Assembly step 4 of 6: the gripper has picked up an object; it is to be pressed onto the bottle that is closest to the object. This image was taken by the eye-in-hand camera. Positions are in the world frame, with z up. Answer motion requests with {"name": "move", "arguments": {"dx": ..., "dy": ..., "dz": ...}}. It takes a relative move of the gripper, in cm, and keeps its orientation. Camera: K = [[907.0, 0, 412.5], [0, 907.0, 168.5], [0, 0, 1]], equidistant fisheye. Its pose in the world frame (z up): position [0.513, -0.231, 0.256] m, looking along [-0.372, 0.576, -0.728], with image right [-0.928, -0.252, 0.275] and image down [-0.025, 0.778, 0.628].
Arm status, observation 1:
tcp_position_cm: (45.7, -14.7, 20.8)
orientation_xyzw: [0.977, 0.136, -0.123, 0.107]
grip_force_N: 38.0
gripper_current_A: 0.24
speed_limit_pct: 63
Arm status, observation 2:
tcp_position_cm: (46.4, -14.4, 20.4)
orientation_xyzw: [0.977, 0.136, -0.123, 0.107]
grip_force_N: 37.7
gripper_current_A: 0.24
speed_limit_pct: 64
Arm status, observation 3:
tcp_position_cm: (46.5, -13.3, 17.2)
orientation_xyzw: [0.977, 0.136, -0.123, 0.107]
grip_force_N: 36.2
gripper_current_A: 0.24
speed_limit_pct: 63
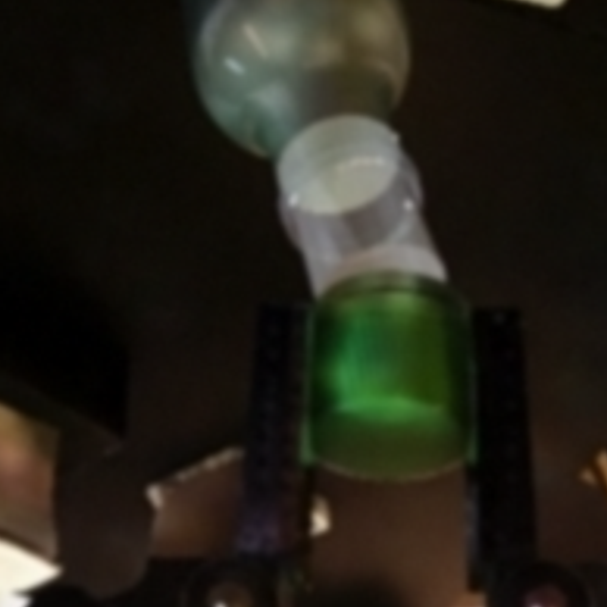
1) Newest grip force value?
36.2 N
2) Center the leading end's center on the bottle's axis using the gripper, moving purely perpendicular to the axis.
{"name": "move", "arguments": {"dx": 0.1, "dy": -0.2, "dz": 0.0}}
